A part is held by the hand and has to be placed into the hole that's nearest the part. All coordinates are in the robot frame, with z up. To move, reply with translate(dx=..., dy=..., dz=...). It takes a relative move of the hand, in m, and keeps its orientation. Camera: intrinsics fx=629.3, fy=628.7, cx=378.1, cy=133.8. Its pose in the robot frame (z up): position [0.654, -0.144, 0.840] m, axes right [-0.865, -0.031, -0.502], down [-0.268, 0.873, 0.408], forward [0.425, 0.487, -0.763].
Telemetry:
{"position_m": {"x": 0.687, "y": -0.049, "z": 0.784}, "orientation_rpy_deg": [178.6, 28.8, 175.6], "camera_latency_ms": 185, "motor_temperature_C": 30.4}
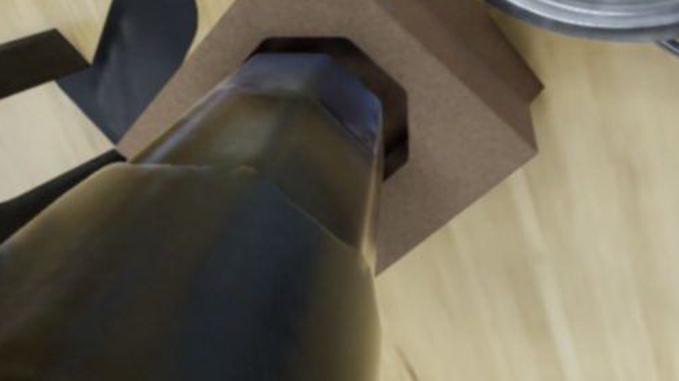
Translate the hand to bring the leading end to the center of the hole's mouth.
translate(dx=-0.003, dy=-0.001, dz=-0.003)
